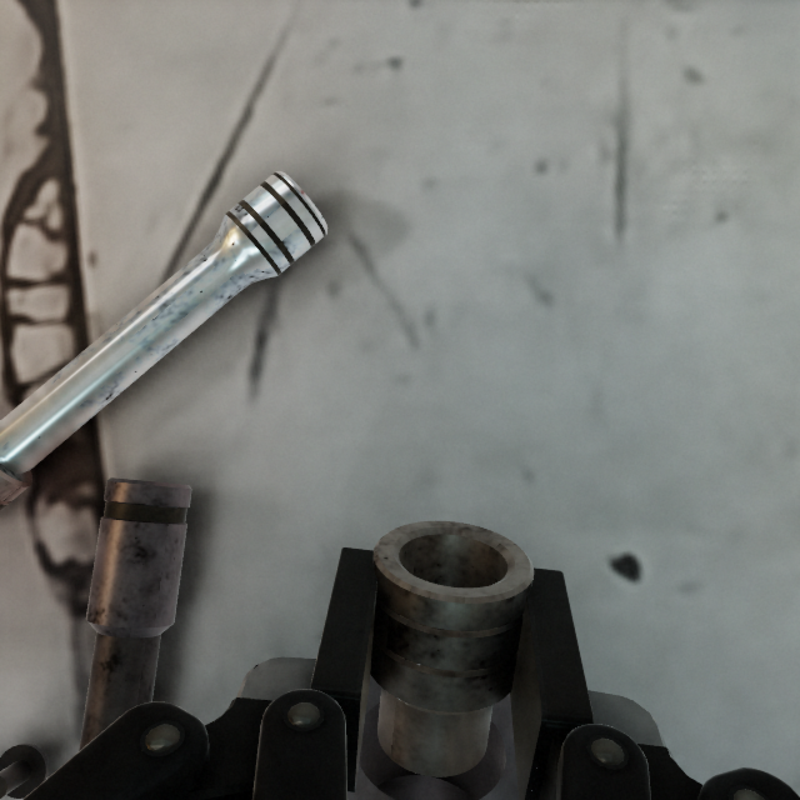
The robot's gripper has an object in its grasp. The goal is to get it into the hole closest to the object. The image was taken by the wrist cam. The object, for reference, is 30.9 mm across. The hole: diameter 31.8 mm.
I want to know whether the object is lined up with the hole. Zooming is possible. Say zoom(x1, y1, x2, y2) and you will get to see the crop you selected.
zoom(200, 470, 530, 800)
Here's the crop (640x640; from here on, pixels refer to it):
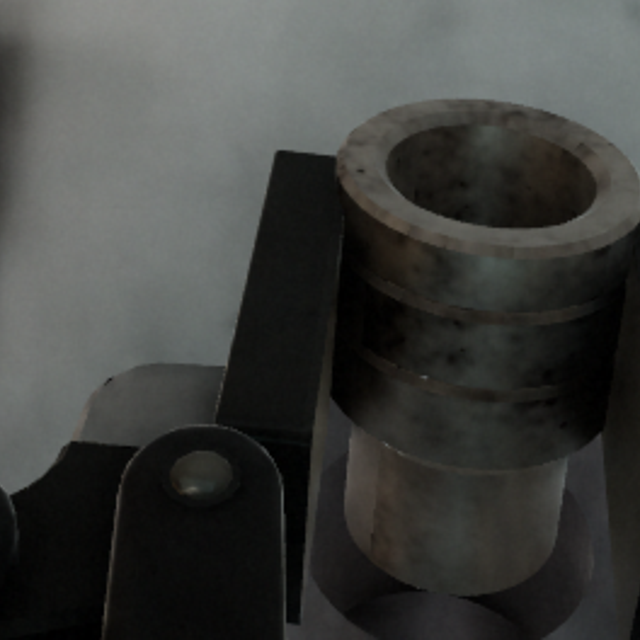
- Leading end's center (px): [449, 517]
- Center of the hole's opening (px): [446, 532]
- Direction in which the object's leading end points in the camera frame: [-0.09, 0.95, 0.29]
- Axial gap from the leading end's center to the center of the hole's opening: 2.6 mm
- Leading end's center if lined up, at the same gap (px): [448, 514]
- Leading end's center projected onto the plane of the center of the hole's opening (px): [447, 536]
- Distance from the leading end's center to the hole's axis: 0.5 mm
